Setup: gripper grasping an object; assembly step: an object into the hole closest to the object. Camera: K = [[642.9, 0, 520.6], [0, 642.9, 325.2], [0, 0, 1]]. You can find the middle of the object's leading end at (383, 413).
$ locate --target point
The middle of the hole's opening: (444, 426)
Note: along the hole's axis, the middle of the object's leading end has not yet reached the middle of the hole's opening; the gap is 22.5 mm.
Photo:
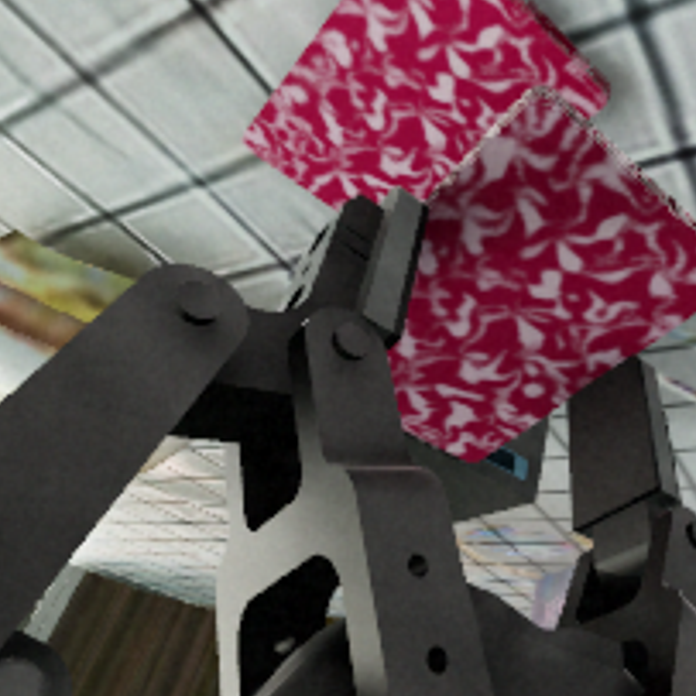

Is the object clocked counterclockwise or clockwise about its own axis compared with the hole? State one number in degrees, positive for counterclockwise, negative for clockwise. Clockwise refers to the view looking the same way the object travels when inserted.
0
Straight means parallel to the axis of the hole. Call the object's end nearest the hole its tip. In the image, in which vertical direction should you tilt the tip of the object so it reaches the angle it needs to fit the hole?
Up
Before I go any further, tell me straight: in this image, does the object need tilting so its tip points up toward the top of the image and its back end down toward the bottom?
Yes
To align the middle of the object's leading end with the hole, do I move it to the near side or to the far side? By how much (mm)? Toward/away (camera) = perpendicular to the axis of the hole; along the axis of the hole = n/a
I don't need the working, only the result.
far side, 33.0 mm
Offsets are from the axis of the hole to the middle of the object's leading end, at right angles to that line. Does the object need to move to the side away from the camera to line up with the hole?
Yes
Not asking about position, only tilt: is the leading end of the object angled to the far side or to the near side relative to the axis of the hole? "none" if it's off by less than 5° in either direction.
near side
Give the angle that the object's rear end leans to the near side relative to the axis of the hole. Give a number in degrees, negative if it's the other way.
-10
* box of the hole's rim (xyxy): [360, 374, 515, 473]
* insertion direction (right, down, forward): [-0.65, 0.36, 0.67]
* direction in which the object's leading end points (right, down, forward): [-0.67, 0.54, 0.51]
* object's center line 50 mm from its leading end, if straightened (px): (509, 346)
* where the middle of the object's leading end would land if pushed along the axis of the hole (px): (342, 434)
